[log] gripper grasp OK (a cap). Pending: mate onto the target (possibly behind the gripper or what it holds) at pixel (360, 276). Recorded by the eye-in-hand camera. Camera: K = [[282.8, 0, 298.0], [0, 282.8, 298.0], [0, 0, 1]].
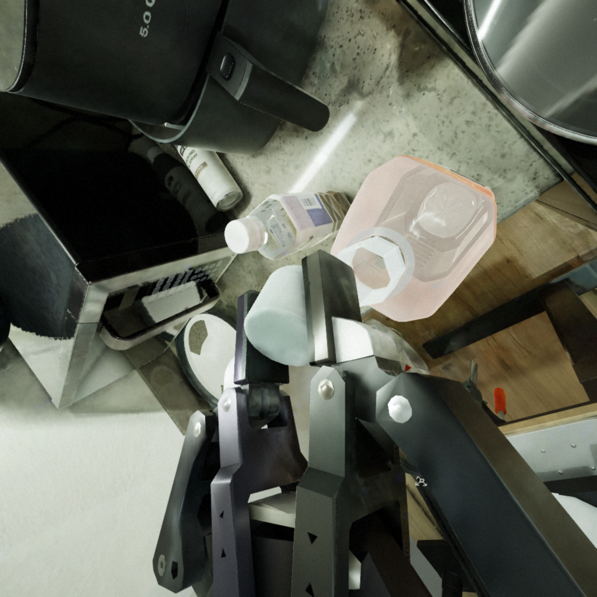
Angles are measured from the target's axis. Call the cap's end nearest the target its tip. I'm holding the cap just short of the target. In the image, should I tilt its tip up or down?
Down

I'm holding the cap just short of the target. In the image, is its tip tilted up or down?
Up

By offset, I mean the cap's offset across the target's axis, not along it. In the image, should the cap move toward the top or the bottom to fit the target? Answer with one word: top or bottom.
top

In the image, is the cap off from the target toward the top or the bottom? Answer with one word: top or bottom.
bottom

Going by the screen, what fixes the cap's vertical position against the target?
Bring it higher

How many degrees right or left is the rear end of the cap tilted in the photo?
12° right.

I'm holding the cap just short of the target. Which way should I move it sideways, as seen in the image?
Right.
